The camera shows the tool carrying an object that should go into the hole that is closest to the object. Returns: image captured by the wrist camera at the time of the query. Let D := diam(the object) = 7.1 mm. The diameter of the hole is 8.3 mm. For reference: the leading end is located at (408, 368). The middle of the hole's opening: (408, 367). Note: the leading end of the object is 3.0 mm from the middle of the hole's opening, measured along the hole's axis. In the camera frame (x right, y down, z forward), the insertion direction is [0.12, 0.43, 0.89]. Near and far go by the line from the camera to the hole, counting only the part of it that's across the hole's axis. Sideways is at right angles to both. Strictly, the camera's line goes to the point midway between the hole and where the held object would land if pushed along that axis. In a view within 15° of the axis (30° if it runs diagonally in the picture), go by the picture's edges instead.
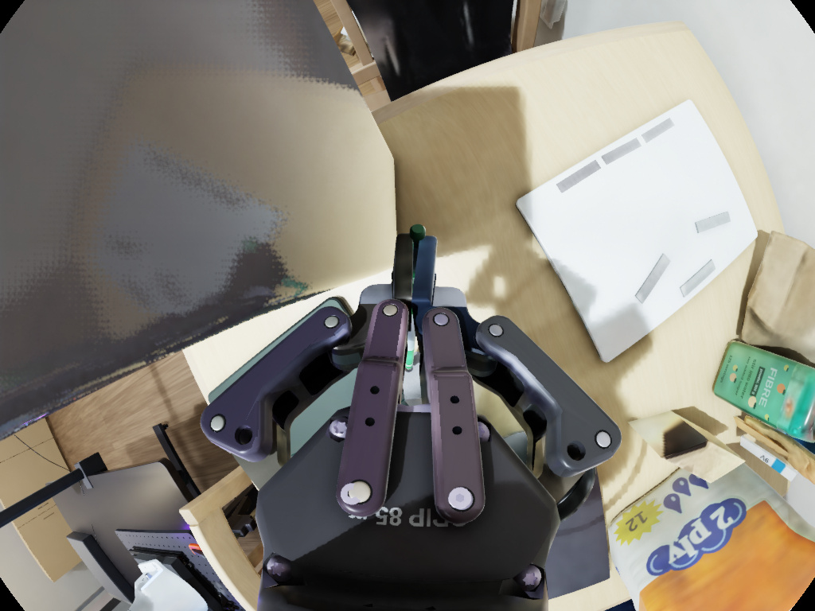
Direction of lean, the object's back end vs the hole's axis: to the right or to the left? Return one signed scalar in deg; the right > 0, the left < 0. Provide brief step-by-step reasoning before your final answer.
Leading end at (408, 368)
50 mm back along its center line: (409, 349)
If it were straight, that would be at (400, 352)
The difference has a component of 9.4 px to the right
At about 1.32 px/mm, that's 9.4 / 1.32 = 7.1 mm
Its back end leans asin(7.1 / 50) = 8° that way, so its leading end points to the left
Answer: +8
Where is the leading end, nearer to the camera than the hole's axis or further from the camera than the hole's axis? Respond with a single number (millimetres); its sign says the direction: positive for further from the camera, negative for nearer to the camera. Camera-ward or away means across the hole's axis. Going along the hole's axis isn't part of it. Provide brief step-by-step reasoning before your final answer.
Leading end at (408, 368), hole at (408, 367)
Gap along the axis ≈ 3.0 mm
Pushed straight in, it lands at (408, 369)
Its miss has a component of 1.8 px nearer to the camera
Scale that way ≈ 1.05 px/mm
Offset = 1.8 / 1.05 = 1.7 mm
Answer: -1.7
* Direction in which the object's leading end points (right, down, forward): [-0.02, 0.47, 0.88]
